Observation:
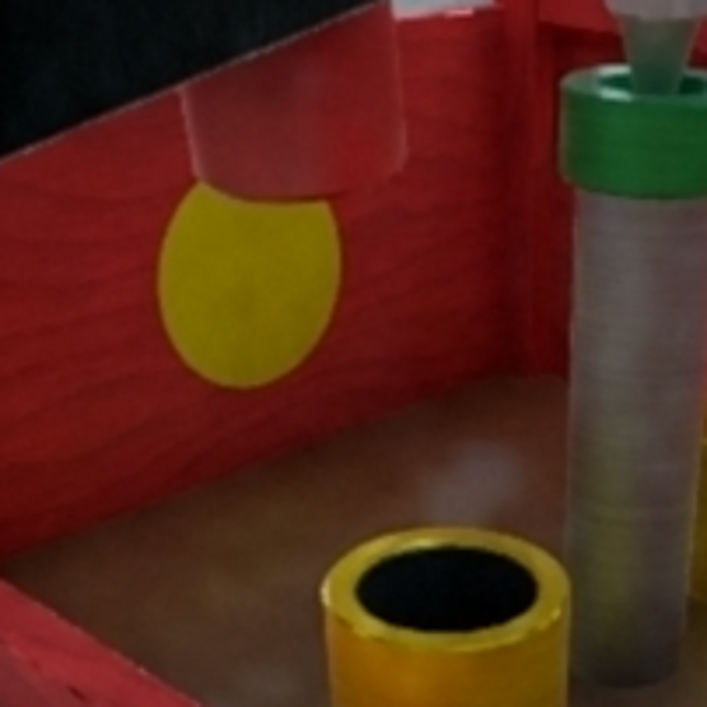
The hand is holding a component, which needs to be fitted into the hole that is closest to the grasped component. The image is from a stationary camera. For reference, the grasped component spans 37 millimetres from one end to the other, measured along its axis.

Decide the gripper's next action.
Swing the component's top 4 degrees right and 3 degrees away from the camera, pivoting on its lower end. Shift the component 9.1 mm right and 0.8 mm away from the camera. Then push it straight in.

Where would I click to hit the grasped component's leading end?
(303, 173)

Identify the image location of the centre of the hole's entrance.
(447, 583)

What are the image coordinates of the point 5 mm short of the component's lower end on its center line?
(292, 94)

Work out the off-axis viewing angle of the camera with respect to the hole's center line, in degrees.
61 degrees

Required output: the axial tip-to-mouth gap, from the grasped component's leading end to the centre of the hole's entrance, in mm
32.3 mm

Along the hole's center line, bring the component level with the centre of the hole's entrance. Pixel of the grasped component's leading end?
(334, 592)
